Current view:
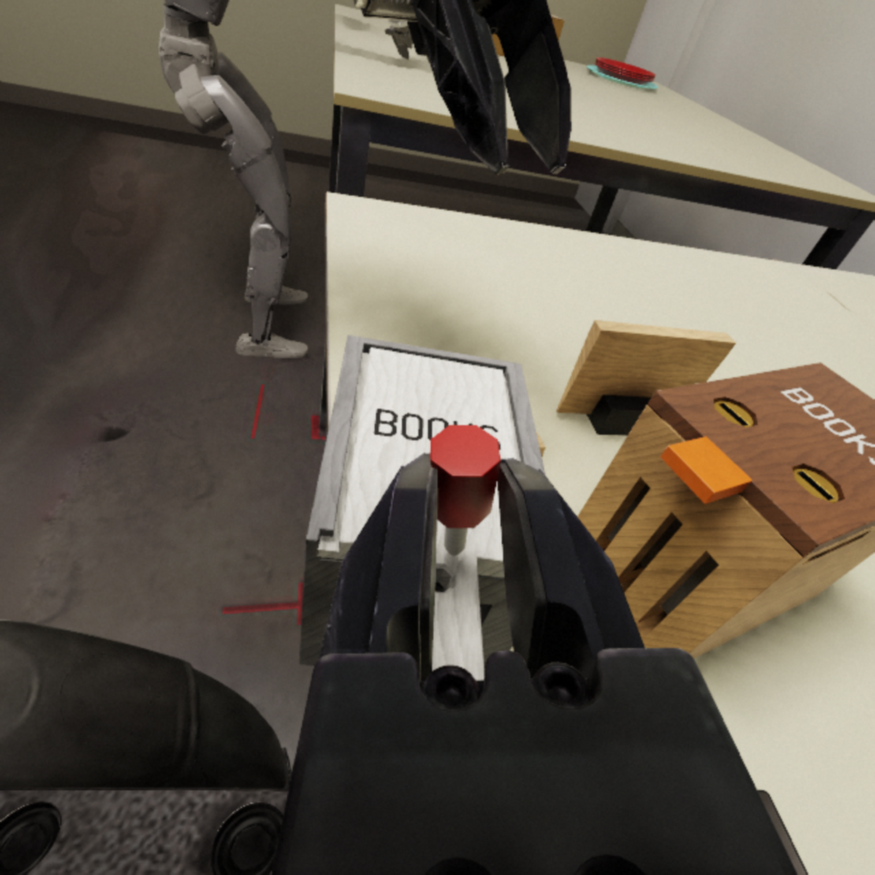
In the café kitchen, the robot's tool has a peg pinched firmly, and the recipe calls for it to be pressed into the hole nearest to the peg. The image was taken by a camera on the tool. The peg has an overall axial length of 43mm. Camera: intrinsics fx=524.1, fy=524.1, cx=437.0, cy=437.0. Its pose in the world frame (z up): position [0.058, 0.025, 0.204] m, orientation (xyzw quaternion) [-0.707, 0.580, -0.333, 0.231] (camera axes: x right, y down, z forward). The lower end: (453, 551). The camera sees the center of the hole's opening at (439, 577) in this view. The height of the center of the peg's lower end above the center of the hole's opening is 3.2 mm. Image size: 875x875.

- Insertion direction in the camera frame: [-0.20, 0.71, 0.67]
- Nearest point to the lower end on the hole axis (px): (441, 571)
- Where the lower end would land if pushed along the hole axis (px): (451, 557)
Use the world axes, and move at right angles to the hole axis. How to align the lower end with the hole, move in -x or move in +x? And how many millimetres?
-x, 7.1 mm
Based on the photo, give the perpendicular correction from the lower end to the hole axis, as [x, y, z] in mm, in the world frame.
[-7.1, 2.7, 0.0]
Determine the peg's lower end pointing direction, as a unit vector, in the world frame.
[0.09, -0.16, -0.98]
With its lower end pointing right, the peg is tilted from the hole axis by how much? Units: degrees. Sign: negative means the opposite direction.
+7.8
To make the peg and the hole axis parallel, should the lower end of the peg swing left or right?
Left
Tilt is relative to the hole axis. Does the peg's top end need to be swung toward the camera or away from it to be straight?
The top end needs to be swung away from the camera.
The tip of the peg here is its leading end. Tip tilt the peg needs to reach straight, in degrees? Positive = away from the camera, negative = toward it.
-7.0°
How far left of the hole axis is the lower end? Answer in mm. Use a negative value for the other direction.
-1.1
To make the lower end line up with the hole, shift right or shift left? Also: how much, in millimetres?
Left, 1.1 mm
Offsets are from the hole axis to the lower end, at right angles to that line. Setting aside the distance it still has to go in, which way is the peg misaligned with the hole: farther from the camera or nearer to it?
Farther
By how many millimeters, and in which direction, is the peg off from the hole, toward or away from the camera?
7.5 mm away from the camera
